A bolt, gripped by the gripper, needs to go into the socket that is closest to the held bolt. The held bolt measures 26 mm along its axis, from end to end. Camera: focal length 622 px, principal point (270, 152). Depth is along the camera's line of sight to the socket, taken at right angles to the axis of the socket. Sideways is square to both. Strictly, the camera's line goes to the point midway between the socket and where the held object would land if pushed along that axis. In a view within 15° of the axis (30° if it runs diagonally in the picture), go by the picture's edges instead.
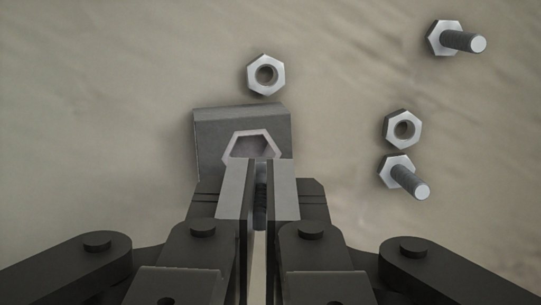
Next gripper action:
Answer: Swing the bolt's rear end 11° to the right and 3° nearer to the camera, pivoting on its leading end. Then slide it straight in.
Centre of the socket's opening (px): (251, 156)
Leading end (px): (261, 176)
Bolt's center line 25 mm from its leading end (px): (259, 218)
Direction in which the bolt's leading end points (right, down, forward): [0.01, -0.37, 0.93]
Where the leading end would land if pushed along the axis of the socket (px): (252, 156)
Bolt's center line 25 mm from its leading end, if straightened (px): (275, 206)
